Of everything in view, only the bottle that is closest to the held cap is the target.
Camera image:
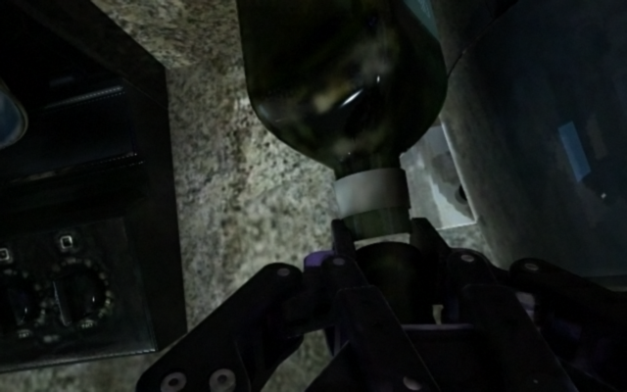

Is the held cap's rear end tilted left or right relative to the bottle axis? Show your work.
Leading end at (384, 260)
20 mm back along its center line: (390, 307)
If it were straight, that would be at (393, 309)
The difference has a component of 2.0 px left
At about 2.57 px/mm, that's 2.0 / 2.57 = 0.8 mm
Its rear end leans asin(0.8 / 20) = 2° that way, so its leading end points right
Answer: Left
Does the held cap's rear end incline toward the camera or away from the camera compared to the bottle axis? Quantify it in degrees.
Toward, 27 degrees
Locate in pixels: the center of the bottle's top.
(380, 238)
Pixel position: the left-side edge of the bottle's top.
(348, 244)
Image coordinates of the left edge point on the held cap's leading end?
(347, 264)
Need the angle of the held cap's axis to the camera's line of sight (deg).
63 degrees
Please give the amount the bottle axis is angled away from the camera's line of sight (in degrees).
87 degrees
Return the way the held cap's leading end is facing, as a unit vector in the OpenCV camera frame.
[-0.02, -0.79, 0.61]
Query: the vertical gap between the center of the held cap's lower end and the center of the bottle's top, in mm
9.1 mm
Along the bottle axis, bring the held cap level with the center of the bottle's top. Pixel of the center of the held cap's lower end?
(379, 238)
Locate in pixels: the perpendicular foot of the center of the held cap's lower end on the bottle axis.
(384, 260)
